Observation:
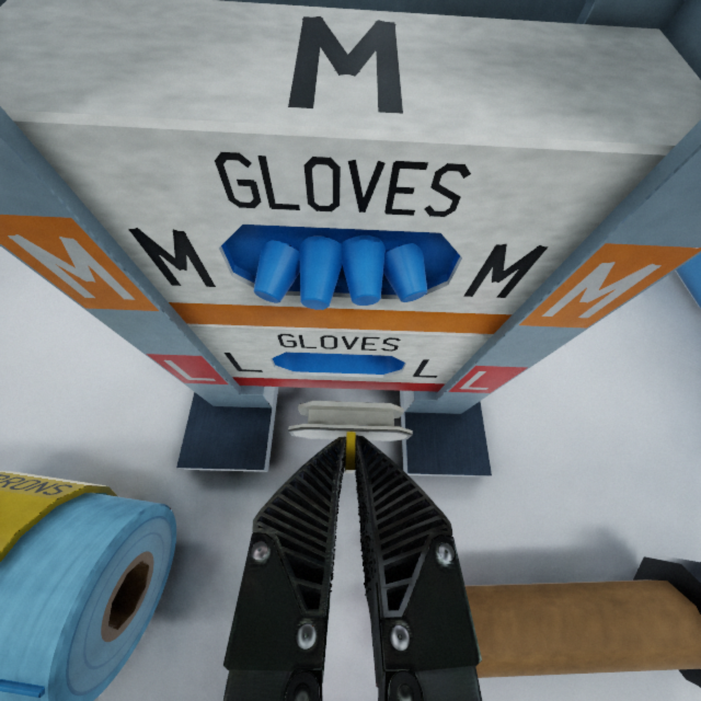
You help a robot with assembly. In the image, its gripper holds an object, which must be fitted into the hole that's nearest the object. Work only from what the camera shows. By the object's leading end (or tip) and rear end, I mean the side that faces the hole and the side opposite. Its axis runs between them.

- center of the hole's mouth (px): [338, 365]
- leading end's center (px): [350, 408]
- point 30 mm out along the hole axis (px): [336, 435]
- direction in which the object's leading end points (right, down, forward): [0.02, -0.91, 0.42]
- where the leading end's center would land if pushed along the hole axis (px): [351, 383]
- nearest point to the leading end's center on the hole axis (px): [337, 394]

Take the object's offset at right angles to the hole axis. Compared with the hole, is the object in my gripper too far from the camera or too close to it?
It's too far from the camera.

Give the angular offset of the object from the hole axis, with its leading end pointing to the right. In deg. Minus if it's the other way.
0
